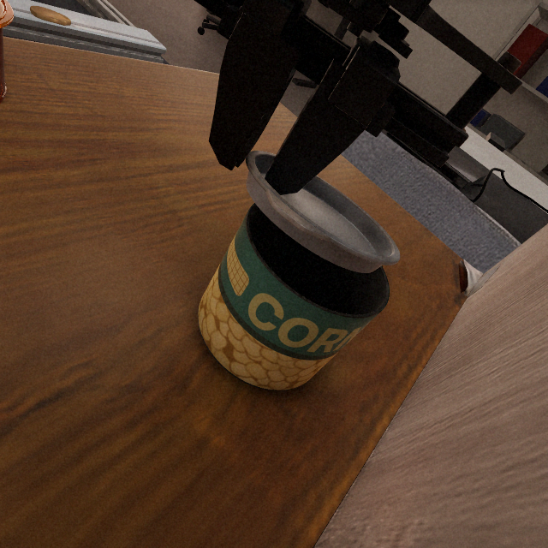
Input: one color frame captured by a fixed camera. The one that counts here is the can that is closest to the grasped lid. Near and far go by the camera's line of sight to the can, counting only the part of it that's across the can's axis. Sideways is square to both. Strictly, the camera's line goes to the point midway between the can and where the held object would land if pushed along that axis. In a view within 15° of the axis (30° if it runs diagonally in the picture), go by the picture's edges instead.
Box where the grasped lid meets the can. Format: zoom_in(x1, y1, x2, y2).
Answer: zoom_in(80, 70, 410, 400)
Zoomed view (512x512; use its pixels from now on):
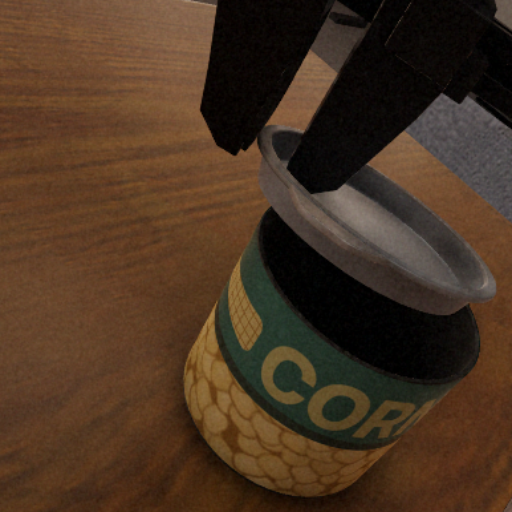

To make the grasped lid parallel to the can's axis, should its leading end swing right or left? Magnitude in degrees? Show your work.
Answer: Leading end at (362, 233)
10 mm back along its center line: (386, 200)
If it were straight, that would be at (384, 201)
The difference has a component of 0.2 px right
At about 4.24 px/mm, that's 0.2 / 4.24 = 0.0 mm
Its top leans asin(0.0 / 10) = 0° that way
Answer: 0 degrees

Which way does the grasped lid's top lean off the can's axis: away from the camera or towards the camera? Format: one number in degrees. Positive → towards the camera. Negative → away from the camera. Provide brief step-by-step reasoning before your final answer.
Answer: Leading end at (362, 233)
10 mm back along its center line: (386, 200)
If it were straight, that would be at (384, 201)
The difference has a component of 3.3 px away from the camera
At about 1.74 px/mm, that's 3.3 / 1.74 = 1.9 mm
Its top leans asin(1.9 / 10) = 11° that way, so its leading end points towards the camera
Answer: -11

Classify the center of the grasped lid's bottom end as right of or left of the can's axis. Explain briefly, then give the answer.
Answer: Leading end at (362, 233), can at (374, 279)
Gap along the axis ≈ 8.6 mm
Pushed straight in, it lands at (345, 258)
Its miss has a component of 36.0 px left
Scale that way ≈ 3.94 px/mm
Offset = 36.0 / 3.94 = 9.1 mm
Answer: Left
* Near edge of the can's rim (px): (333, 342)
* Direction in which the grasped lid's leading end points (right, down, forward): [-0.52, 0.73, 0.44]
